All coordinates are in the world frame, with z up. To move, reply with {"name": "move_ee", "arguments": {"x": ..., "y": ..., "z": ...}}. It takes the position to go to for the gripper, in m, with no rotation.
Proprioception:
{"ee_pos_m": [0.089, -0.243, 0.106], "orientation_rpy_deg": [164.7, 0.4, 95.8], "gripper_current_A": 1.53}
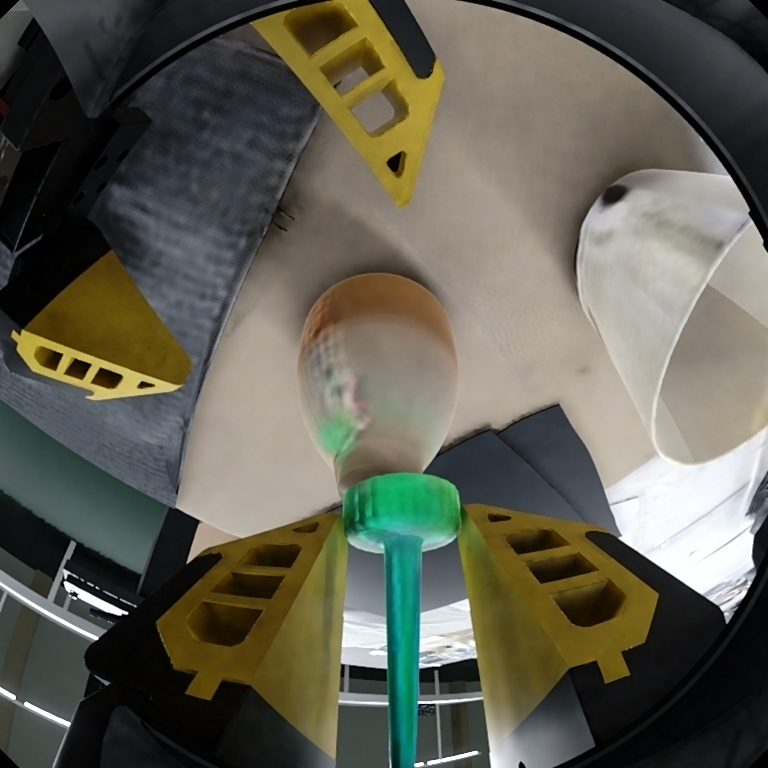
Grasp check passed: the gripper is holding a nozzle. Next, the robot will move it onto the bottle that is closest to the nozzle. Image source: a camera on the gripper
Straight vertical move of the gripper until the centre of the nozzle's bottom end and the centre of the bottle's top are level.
{"name": "move_ee", "arguments": {"x": 0.089, "y": -0.243, "z": 0.102}}
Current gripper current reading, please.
1.53 A
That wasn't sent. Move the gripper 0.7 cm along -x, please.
{"name": "move_ee", "arguments": {"x": 0.082, "y": -0.243, "z": 0.106}}
